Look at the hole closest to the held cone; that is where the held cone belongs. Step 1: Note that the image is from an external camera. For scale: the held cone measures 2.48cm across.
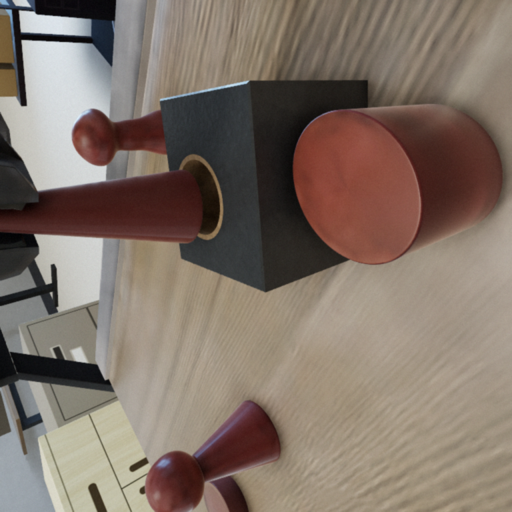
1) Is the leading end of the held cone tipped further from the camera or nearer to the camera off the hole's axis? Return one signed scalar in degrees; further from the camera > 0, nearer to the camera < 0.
1

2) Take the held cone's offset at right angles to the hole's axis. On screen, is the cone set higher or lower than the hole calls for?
lower

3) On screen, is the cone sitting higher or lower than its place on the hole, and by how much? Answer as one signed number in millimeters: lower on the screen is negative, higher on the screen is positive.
-2 mm

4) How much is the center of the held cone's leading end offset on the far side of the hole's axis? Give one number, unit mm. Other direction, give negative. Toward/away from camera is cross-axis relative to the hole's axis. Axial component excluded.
3

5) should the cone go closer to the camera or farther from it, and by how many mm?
closer to the camera, 3 mm

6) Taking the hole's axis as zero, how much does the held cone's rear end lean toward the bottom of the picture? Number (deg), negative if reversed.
-8

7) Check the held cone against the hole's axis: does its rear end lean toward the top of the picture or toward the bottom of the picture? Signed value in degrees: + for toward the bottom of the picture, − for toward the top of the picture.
-8

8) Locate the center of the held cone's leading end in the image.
[184, 206]

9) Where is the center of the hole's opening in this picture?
[198, 198]

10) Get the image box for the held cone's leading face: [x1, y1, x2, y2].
[168, 169, 203, 243]

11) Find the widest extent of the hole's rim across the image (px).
76 px

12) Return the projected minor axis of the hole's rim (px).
38 px

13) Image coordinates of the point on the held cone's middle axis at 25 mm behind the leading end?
[111, 209]

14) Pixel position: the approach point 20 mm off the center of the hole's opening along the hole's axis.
[143, 208]

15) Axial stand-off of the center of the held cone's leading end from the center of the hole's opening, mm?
4 mm

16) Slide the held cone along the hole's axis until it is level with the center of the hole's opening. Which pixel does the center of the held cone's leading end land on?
[195, 204]

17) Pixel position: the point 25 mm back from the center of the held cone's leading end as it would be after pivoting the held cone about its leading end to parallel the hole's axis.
[113, 221]
